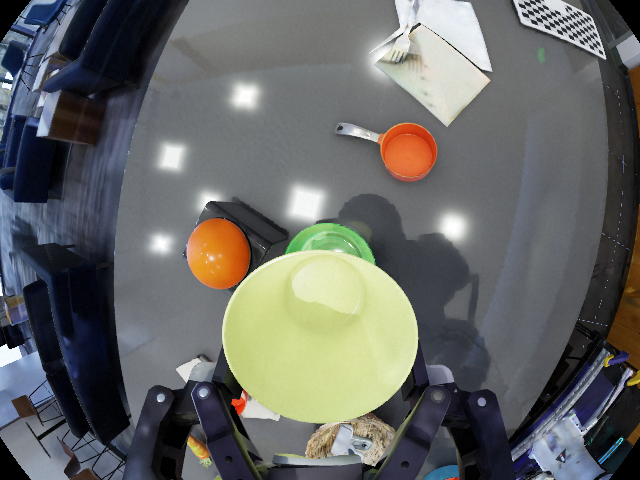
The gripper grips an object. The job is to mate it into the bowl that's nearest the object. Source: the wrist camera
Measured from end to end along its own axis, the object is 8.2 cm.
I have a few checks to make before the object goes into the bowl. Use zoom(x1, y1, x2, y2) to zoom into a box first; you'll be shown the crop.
zoom(190, 140, 470, 420)
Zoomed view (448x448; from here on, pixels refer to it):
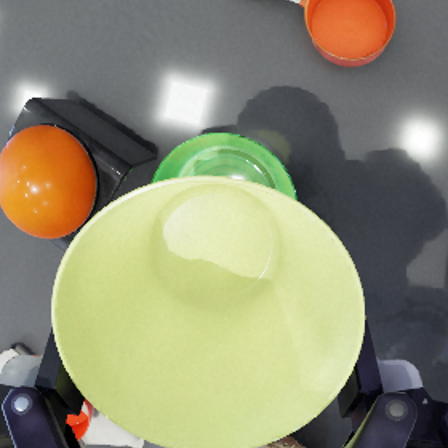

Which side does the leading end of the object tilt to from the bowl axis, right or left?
Left

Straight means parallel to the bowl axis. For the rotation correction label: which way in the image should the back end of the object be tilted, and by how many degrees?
Left, 6.8°

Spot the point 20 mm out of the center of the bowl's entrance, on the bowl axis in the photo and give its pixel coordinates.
(217, 214)

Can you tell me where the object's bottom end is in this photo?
(215, 247)

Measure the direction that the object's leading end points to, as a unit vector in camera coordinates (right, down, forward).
[0.04, -0.06, 1.00]

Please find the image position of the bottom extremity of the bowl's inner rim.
(220, 278)

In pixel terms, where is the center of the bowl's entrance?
(221, 208)

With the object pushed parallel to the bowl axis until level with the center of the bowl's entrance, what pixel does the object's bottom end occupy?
(242, 190)

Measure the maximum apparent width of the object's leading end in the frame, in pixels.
124 px

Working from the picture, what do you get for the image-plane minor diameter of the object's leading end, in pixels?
118 px

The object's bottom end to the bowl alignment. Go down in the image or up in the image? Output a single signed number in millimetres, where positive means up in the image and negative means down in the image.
-15
